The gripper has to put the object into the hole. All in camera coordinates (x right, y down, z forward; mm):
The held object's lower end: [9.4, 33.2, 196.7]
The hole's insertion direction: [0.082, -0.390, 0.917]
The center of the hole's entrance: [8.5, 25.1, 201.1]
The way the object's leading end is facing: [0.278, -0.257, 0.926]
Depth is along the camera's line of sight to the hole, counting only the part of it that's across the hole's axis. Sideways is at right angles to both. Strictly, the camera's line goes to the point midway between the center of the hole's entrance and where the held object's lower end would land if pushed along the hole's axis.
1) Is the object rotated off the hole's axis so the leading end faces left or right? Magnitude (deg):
right, 12°

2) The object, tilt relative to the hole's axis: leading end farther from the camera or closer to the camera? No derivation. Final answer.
farther

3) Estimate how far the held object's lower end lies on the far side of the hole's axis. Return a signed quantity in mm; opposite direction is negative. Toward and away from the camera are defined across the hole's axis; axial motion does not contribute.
+5.7

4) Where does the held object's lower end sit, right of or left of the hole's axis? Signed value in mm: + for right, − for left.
+1.8
